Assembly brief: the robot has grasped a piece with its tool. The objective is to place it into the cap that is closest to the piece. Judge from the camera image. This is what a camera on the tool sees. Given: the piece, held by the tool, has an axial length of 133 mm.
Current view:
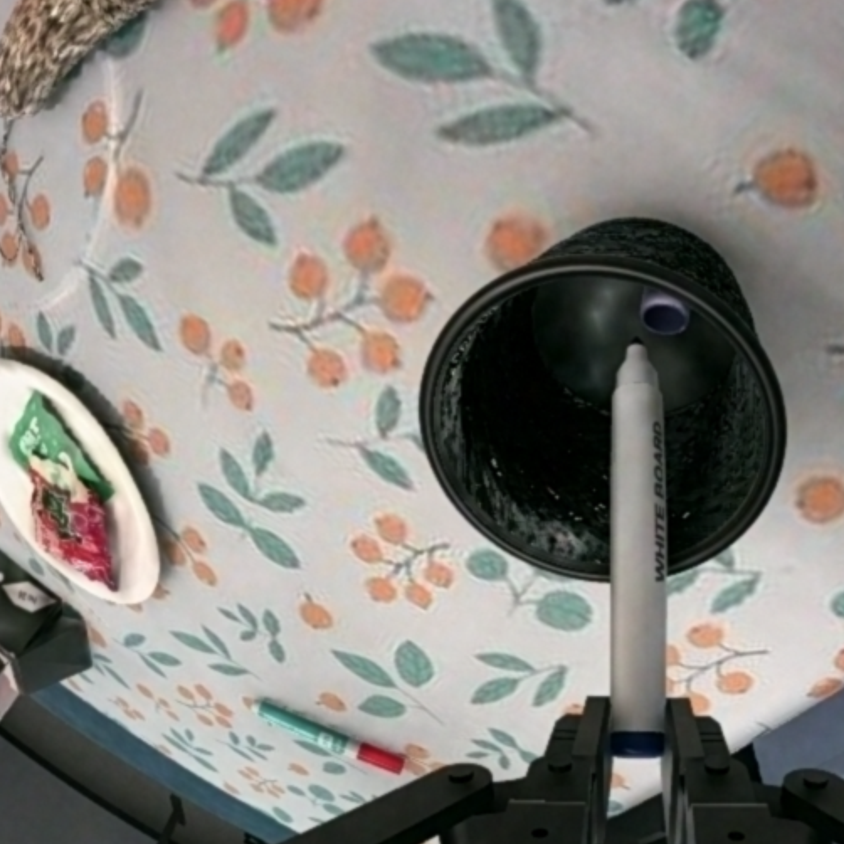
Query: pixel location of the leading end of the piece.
(636, 337)
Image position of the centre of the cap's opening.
(664, 319)
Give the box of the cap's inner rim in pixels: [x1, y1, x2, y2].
[643, 305, 685, 332]
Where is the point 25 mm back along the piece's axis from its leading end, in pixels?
(637, 395)
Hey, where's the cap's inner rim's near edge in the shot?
(666, 305)
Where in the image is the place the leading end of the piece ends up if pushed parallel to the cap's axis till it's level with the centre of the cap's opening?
(637, 330)
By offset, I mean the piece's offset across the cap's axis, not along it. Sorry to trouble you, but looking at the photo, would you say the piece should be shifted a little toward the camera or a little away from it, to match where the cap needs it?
toward
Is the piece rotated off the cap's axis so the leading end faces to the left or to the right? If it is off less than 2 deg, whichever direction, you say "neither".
Left
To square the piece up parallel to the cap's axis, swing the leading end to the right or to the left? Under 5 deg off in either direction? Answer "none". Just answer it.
Right
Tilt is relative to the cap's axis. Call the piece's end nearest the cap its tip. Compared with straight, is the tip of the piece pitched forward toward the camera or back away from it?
The tip is pitched back away from the camera.
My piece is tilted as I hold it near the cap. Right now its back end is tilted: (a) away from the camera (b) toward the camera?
b
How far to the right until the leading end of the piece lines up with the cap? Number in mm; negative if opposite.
8.0
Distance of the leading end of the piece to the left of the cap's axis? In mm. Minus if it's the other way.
8.0
